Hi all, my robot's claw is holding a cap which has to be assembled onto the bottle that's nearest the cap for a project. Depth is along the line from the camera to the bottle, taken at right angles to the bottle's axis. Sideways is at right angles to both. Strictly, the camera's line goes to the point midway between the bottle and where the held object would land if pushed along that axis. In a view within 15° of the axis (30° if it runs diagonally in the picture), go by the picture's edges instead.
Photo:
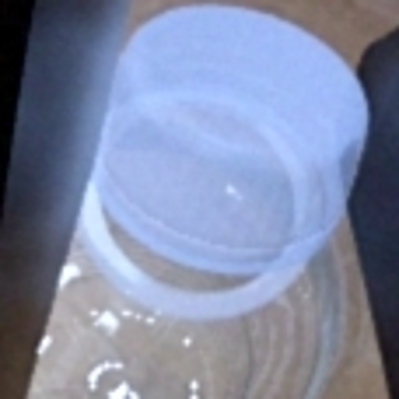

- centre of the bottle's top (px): [200, 193]
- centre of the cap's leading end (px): [216, 174]
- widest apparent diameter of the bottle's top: 255 px
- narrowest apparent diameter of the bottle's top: 237 px
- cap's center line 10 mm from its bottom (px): [241, 104]
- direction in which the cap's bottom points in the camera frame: [-0.21, 0.74, 0.64]
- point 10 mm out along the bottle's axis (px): [215, 162]
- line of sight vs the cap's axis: 49°
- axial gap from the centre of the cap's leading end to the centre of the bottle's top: 7.9 mm
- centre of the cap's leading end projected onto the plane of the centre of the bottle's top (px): [205, 198]
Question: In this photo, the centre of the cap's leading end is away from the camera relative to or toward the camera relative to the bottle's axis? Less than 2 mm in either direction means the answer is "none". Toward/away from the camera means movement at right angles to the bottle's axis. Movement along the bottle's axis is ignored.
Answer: none
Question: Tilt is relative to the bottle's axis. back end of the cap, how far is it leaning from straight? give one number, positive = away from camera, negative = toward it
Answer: +26°
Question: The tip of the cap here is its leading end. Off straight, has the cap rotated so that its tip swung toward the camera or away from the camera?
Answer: Toward the camera
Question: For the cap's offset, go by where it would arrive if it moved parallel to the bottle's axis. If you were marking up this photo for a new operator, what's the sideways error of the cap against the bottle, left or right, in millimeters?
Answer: Right, 0.7 mm
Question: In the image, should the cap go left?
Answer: Yes
